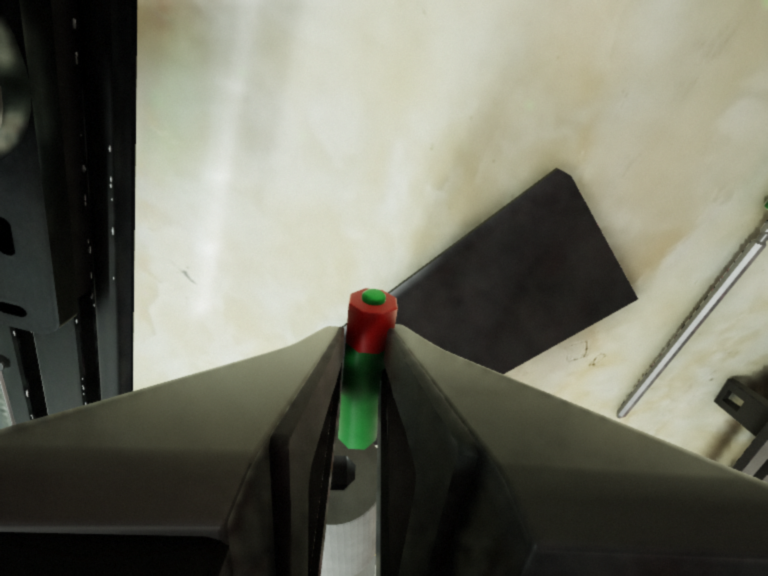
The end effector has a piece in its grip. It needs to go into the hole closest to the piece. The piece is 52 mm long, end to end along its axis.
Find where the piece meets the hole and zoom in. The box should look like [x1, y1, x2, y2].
[230, 306, 500, 576]
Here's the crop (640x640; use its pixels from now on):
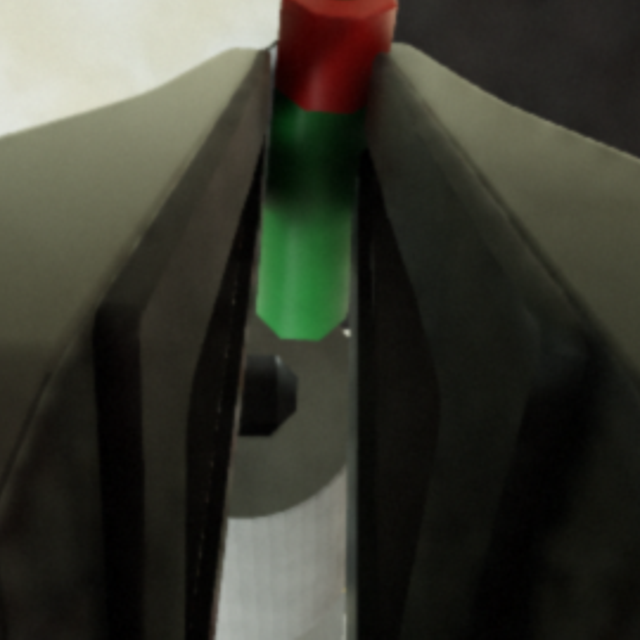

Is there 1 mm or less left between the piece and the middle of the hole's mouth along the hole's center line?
no
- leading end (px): (301, 301)

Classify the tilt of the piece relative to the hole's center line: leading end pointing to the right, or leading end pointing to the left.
left

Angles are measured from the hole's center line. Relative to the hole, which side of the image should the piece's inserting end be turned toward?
Right
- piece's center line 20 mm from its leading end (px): (314, 194)
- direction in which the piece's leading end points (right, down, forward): [-0.12, 0.87, 0.47]

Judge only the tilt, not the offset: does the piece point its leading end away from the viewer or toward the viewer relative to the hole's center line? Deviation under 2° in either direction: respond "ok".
ok
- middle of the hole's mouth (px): (255, 393)
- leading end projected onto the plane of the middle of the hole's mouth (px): (301, 416)

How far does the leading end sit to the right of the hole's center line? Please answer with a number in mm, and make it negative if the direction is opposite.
7.0

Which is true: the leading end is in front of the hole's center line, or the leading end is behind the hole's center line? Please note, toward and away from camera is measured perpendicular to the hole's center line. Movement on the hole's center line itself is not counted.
in front
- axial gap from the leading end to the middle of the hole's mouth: 27.3 mm
